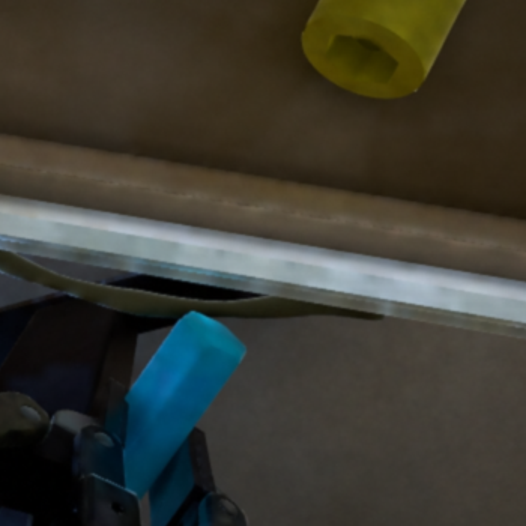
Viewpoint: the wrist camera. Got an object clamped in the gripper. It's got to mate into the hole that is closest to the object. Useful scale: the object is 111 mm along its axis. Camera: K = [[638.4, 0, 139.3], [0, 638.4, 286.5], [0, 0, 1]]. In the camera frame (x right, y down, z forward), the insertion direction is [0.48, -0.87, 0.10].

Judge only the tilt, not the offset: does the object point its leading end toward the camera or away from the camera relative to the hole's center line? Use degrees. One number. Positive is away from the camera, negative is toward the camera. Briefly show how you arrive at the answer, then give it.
If it were straight, the object would be seen about 84° from end-on
It's seen about 108° from end-on
Its back end leans 108 - 84 = 24° away from the camera, so its leading end points toward the camera
Final answer: -24

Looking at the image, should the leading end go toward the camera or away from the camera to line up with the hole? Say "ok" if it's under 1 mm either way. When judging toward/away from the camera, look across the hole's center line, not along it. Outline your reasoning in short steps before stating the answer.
Leading end at (217,331), hole at (360,59)
Gap along the axis ≈ 91.3 mm
Pushed straight in, it lands at (362,55)
Its miss has a component of 5.0 px toward the camera
Scale that way ≈ 1.96 px/mm
Offset = 5.0 / 1.96 = 2.6 mm
Final answer: Away

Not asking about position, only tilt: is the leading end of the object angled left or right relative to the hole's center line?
Right

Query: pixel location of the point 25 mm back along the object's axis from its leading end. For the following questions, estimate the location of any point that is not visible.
(170,399)

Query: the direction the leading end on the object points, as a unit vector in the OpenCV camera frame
[0.50, -0.80, -0.31]

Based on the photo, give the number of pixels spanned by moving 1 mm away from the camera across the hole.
1.9

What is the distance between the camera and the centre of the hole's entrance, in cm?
21.0 cm

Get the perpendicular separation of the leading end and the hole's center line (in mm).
2.6
